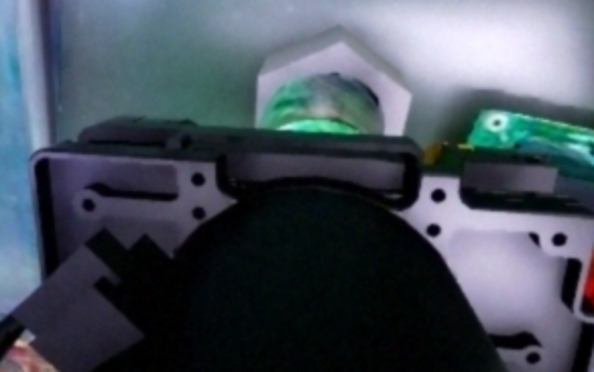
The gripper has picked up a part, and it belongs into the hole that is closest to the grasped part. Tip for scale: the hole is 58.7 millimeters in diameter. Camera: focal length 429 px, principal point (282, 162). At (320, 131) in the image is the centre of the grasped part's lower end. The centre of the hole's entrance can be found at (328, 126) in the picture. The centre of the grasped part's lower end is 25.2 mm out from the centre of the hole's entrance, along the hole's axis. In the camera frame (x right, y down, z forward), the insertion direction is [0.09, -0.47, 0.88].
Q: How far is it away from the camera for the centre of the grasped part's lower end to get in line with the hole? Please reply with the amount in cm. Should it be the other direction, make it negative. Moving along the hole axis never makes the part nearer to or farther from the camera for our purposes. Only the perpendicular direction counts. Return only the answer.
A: 0.8
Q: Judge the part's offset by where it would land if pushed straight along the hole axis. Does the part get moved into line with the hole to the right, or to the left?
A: right
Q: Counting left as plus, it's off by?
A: 4 mm
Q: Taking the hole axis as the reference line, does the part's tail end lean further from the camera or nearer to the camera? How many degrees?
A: Further, 1 degree
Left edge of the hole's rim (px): (273, 127)
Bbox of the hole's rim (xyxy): [273, 72, 385, 175]
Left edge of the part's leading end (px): (260, 131)
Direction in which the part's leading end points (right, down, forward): [0.11, -0.48, 0.87]
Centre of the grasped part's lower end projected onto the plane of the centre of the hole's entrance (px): (320, 112)
